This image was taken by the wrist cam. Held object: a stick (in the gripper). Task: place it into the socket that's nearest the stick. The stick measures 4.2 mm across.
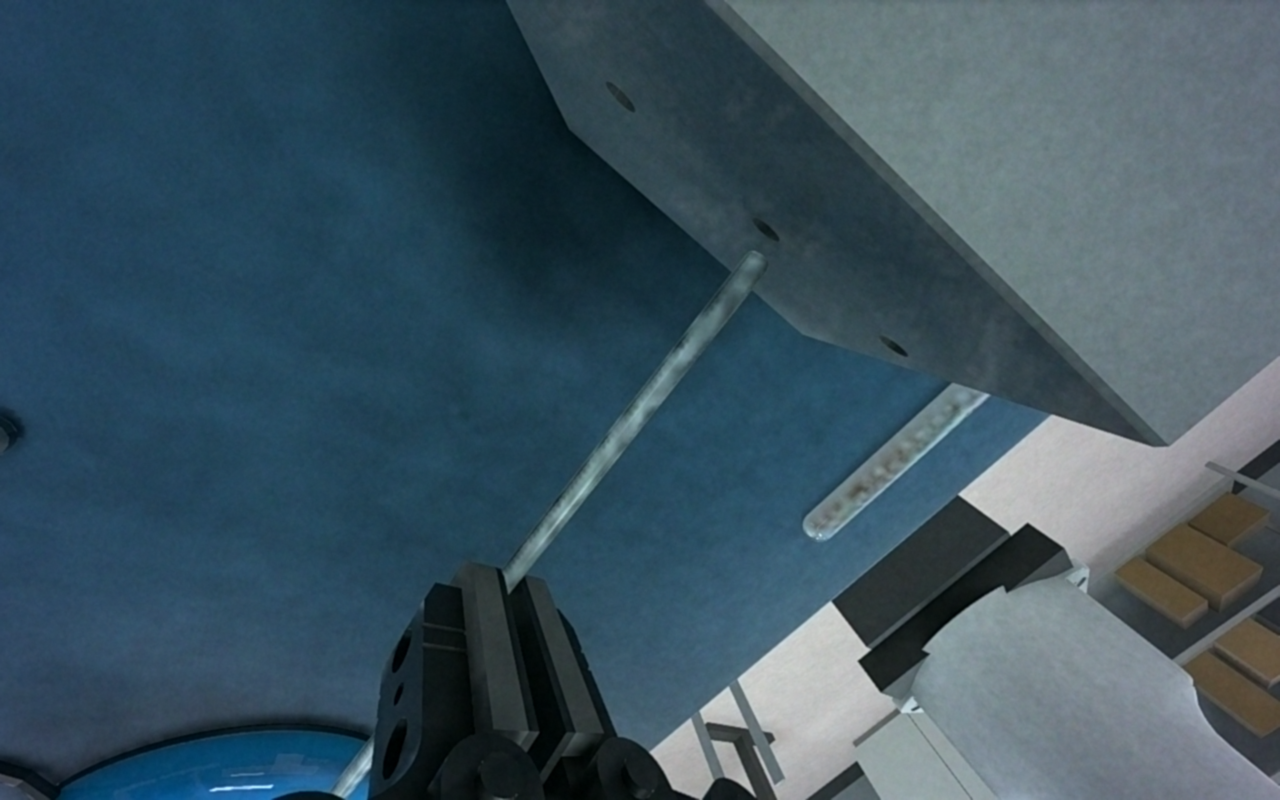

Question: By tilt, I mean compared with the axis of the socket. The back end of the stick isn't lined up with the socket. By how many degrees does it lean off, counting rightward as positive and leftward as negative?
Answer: +2°
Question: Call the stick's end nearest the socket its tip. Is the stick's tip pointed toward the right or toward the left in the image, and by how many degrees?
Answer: Toward the left, 2°
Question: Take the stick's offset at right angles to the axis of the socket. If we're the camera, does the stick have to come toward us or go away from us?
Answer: toward us
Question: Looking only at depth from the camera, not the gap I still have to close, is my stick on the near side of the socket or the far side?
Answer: It's on the far side.
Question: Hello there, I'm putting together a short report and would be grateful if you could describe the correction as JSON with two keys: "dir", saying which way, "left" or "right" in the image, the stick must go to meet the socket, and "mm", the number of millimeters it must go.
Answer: {"dir": "left", "mm": 2}
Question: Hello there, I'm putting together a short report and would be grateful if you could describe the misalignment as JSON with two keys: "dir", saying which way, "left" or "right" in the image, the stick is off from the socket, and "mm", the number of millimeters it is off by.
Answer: {"dir": "right", "mm": 2}
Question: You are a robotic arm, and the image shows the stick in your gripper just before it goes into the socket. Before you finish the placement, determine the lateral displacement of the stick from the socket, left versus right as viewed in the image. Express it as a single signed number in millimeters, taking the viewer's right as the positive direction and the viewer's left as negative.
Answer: +2 mm
